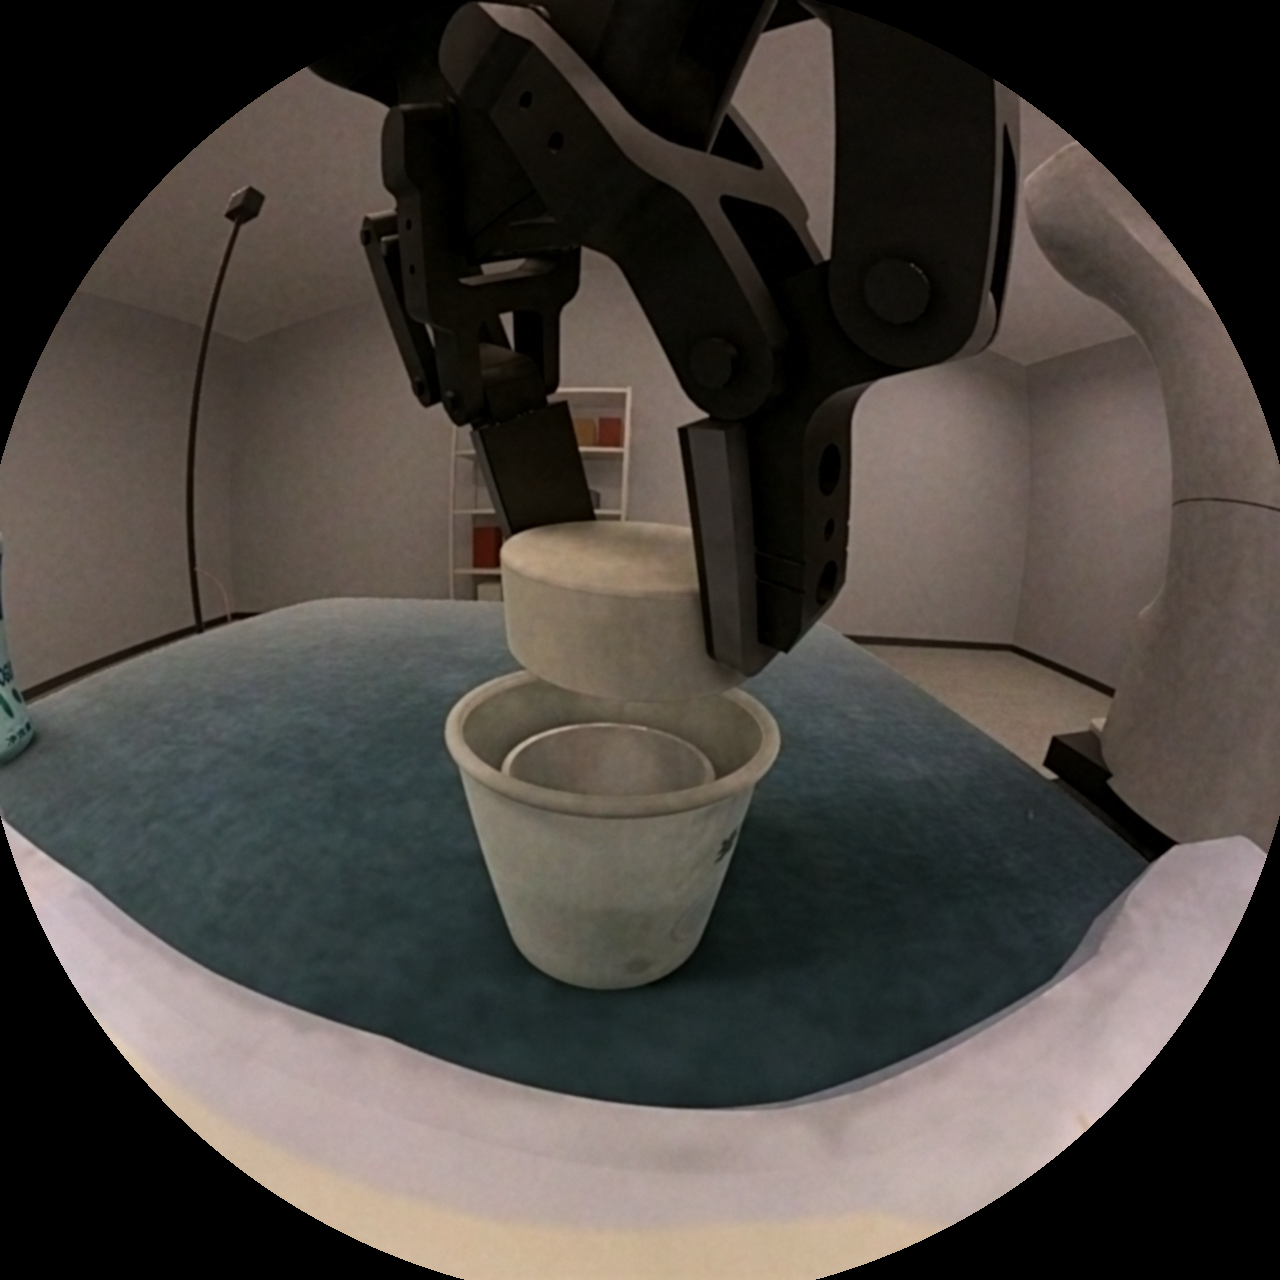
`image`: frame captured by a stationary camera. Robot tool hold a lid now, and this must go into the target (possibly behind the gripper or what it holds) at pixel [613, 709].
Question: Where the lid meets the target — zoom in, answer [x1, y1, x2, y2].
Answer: [340, 330, 910, 900]
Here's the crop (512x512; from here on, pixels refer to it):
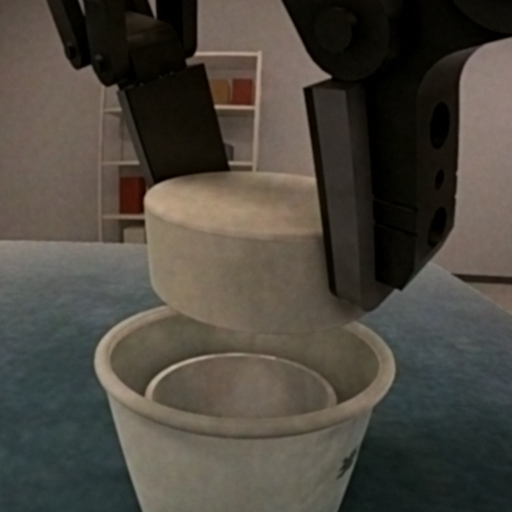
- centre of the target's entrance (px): [245, 341]
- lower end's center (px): [266, 273]
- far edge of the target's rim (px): [248, 300]
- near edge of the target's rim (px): [238, 417]
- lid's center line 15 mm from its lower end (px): [270, 211]
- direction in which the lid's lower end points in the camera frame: [-0.07, 0.91, 0.41]
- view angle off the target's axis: 67°
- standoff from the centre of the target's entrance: 18 mm
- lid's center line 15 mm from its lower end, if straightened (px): [269, 209]
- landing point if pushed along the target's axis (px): [263, 343]
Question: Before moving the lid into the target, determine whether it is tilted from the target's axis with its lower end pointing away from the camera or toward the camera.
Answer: away
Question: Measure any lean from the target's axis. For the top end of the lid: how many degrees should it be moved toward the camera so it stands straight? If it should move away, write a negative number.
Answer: -10°
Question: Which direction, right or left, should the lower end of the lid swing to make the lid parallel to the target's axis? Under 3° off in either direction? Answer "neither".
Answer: neither
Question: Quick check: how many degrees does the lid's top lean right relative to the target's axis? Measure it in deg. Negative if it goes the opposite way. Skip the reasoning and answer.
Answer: 1
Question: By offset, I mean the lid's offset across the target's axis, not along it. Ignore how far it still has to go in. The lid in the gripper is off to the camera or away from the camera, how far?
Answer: To the camera, 1 mm.
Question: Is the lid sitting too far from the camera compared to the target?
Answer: No
